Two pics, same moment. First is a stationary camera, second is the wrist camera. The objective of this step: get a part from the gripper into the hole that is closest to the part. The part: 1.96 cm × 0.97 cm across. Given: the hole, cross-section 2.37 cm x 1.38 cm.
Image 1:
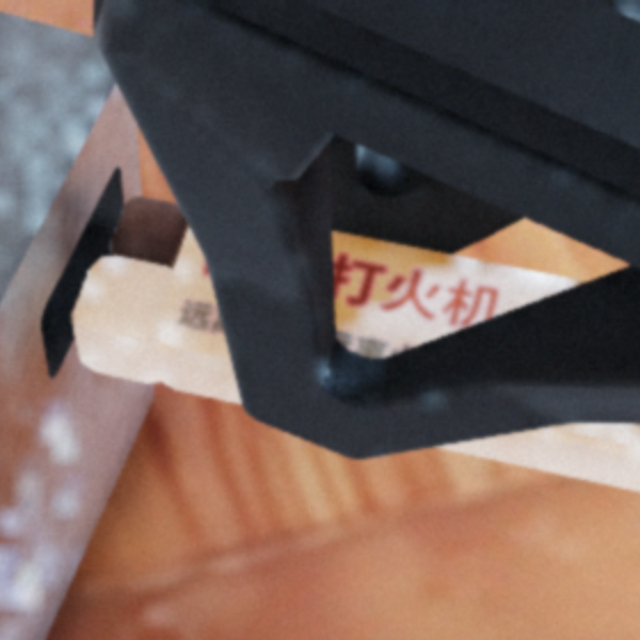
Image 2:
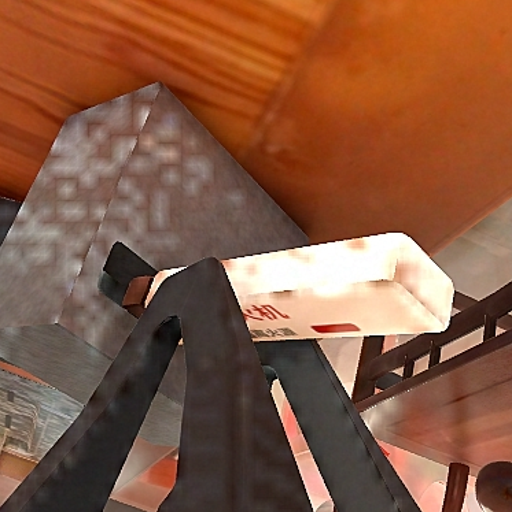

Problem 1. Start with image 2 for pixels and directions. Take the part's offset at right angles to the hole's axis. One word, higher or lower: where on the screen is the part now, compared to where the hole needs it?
lower

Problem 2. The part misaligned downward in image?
Yes

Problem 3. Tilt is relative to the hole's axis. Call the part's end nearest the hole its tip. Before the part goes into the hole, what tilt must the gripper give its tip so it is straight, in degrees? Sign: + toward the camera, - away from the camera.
+5°
